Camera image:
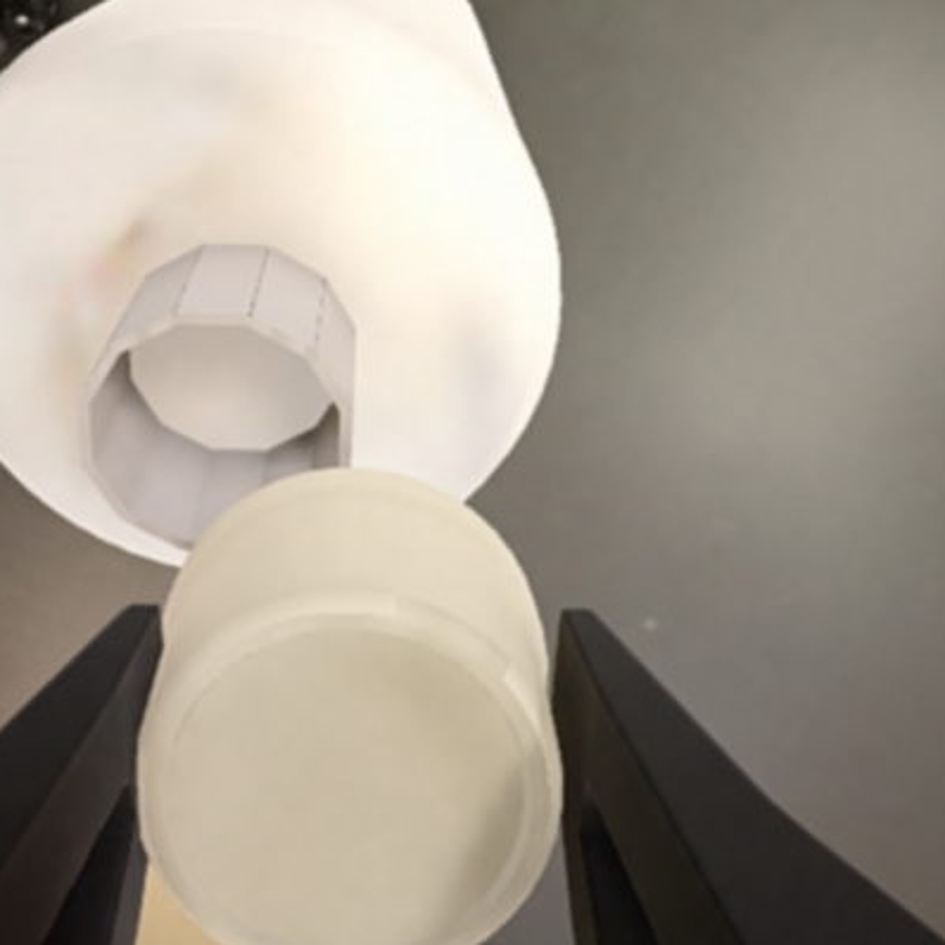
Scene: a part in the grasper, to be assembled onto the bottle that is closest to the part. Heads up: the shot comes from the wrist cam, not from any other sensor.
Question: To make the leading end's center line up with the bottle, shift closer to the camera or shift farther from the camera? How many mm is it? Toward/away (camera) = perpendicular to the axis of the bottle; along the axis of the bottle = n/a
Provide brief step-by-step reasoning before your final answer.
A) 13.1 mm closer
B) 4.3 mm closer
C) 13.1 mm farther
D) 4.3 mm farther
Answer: Leading end at [353, 643], bottle at [215, 436]
Gap along the axis ≈ 15.9 mm
Pushed straight on, it lands at [356, 550]
Its miss has a component of 95.0 px farther from the camera
Scale that way ≈ 7.24 px/mm
Offset = 95.0 / 7.24 = 13.1 mm
=> A
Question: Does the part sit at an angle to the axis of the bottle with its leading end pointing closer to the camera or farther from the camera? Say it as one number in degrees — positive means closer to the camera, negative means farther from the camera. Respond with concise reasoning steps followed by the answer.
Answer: If it were straight, the part would be seen about 41° from end-on
It's seen about 29° from end-on
Its rear end leans 41 - 29 = 12° closer to the camera, so its leading end points farther from the camera
=> -12
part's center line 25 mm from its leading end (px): [346, 799]
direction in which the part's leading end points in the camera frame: [-0.01, -0.13, 0.99]
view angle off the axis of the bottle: 32 degrees
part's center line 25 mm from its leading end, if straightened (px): [345, 851]
